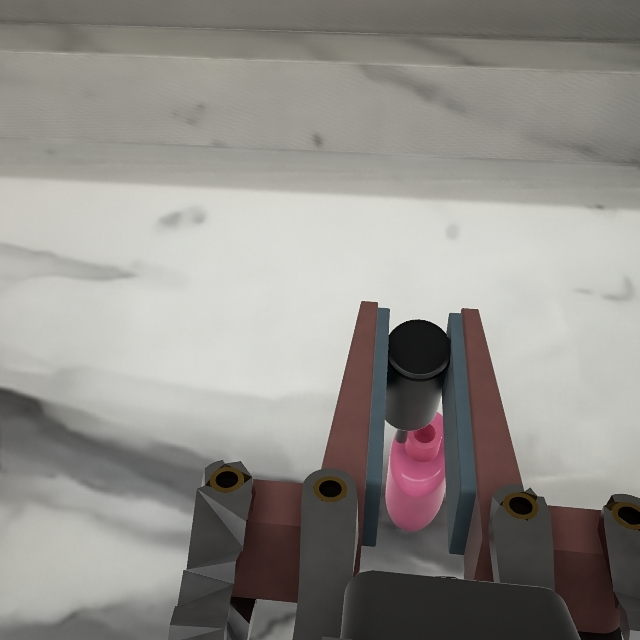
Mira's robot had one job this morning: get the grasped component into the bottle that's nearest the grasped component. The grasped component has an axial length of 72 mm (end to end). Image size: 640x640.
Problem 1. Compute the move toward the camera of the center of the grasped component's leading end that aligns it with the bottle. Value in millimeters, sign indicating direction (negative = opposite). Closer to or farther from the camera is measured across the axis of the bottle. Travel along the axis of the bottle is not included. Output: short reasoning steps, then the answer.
Leading end at (401, 437), bottle at (424, 432)
Gap along the axis ≈ 1.0 mm
Pushed straight in, it lands at (401, 438)
Its miss has a component of 9.4 px toward the camera
Scale that way ≈ 2.85 px/mm
Offset = 9.4 / 2.85 = 3.3 mm
=> -3.3

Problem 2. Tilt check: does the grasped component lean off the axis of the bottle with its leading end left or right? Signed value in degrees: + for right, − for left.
-2

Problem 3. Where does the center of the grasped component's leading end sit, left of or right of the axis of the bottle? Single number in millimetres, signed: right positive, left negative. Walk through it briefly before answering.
Leading end at (401, 437), bottle at (424, 432)
Gap along the axis ≈ 1.0 mm
Pushed straight in, it lands at (401, 438)
Its miss has a component of 22.3 px left
Scale that way ≈ 3.15 px/mm
Offset = 22.3 / 3.15 = 7.1 mm
=> -7.1

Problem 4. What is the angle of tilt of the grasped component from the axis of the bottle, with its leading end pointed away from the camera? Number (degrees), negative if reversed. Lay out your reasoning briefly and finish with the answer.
Leading end at (401, 437)
50 mm back along its center line: (412, 381)
If it were straight, that would be at (409, 358)
The difference has a component of 21.3 px toward the camera
At about 3.31 px/mm, that's 21.3 / 3.31 = 6.4 mm
Its top leans asin(6.4 / 50) = 7° that way, so its leading end points away from the camera
=> 7

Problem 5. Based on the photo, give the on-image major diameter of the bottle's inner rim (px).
23

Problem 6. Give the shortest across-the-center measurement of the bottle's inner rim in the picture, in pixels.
20

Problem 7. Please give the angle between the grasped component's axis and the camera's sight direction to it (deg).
17

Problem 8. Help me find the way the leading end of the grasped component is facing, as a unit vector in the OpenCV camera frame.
[0.04, 0.43, 0.90]

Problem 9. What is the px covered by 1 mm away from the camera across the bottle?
2.8

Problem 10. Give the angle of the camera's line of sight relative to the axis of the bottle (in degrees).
25
